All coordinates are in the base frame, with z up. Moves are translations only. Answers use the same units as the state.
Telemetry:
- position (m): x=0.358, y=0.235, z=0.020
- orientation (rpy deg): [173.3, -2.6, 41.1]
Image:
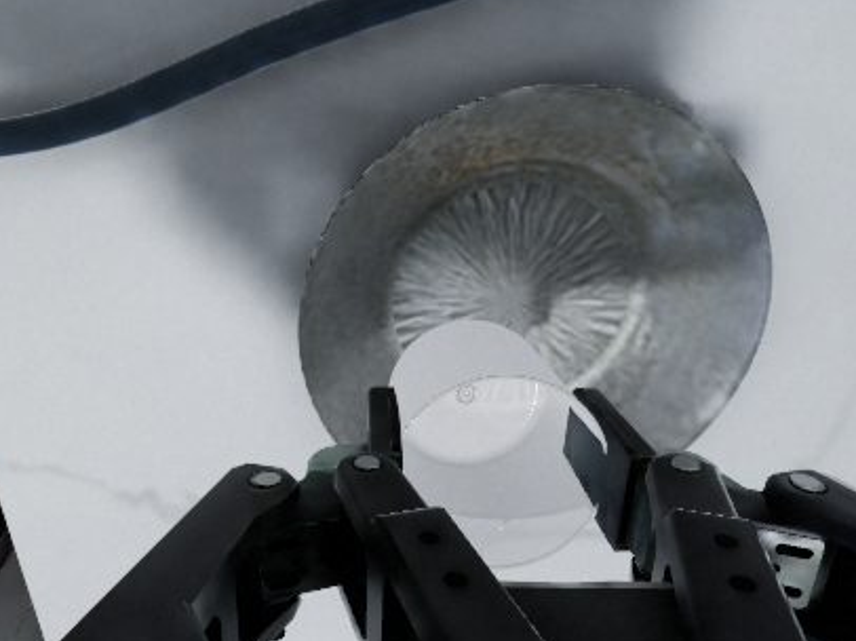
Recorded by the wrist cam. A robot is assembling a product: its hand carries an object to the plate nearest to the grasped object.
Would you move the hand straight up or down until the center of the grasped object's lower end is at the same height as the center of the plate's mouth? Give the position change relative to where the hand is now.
x=0.000, y=0.000, z=-0.005
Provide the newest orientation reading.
[173.3, -2.6, 41.1]
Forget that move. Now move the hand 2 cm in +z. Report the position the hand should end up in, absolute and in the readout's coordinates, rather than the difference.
x=0.358, y=0.235, z=0.040
